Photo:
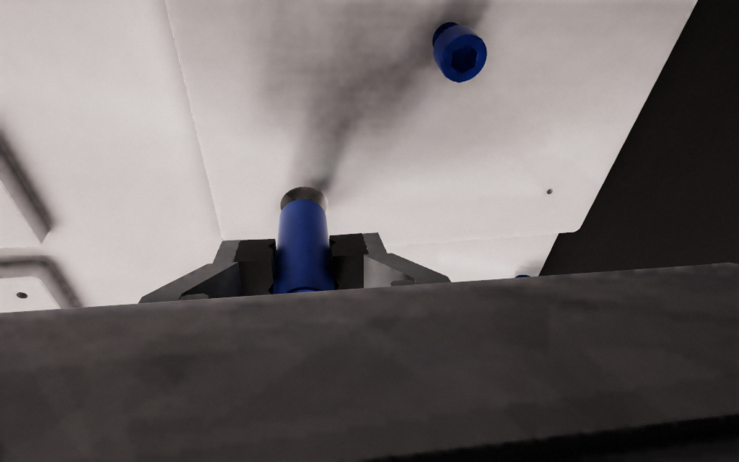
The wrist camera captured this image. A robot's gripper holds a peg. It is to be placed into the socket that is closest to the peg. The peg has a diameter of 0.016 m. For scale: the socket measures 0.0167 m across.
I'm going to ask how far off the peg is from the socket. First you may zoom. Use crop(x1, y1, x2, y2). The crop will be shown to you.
crop(190, 150, 410, 370)
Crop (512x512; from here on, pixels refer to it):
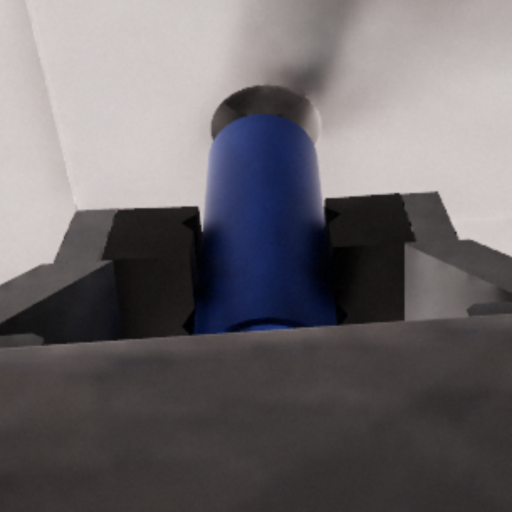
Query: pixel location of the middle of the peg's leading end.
(263, 161)
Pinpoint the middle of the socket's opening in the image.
(266, 129)
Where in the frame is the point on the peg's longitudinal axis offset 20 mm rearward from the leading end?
(264, 234)
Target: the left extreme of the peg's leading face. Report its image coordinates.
(208, 164)
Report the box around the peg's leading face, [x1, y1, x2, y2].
[208, 112, 317, 207]
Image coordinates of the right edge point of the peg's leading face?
(317, 158)
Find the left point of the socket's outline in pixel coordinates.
(211, 132)
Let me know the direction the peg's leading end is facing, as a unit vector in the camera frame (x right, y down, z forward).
[-0.14, -0.50, 0.85]
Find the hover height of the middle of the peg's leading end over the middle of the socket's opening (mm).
9
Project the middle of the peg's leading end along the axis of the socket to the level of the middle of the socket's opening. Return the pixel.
(260, 121)
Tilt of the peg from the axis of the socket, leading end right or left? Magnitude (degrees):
1 deg right
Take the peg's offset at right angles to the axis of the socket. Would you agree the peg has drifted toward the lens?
Yes
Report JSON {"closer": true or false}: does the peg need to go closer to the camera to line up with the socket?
{"closer": false}
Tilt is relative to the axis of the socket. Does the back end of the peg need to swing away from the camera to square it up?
Yes
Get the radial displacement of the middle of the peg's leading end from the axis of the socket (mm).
2
